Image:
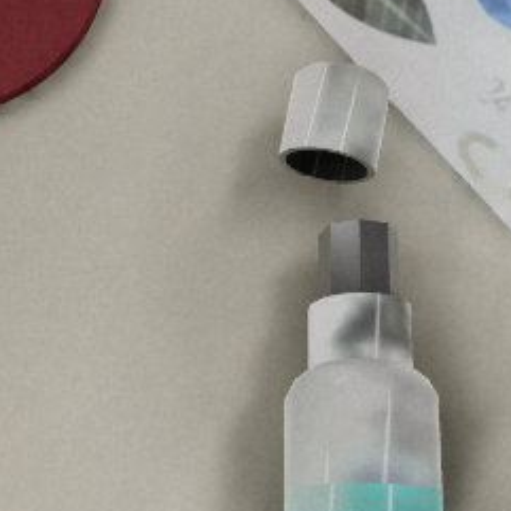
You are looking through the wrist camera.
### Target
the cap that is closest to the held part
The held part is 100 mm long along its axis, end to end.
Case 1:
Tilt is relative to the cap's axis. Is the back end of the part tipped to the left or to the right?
right

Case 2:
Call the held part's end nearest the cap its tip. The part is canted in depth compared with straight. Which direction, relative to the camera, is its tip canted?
Away from the camera

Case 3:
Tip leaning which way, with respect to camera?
Away from the camera.

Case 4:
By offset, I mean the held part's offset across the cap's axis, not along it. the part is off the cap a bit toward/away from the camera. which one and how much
away, 2.5 mm

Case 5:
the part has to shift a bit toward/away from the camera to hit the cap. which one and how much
toward, 2.5 mm

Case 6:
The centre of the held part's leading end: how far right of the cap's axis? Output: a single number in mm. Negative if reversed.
11.0

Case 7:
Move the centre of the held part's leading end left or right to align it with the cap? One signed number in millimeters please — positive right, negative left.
-11.0
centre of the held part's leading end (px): [357, 234]
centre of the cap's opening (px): [326, 166]
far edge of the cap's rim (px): [324, 179]
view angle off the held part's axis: 68°
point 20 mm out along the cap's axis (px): [311, 241]
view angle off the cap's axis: 71°
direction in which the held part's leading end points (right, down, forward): [0.02, -0.96, 0.27]
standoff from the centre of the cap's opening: 15.5 mm
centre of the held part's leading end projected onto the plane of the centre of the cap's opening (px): [368, 176]
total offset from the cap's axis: 11.3 mm
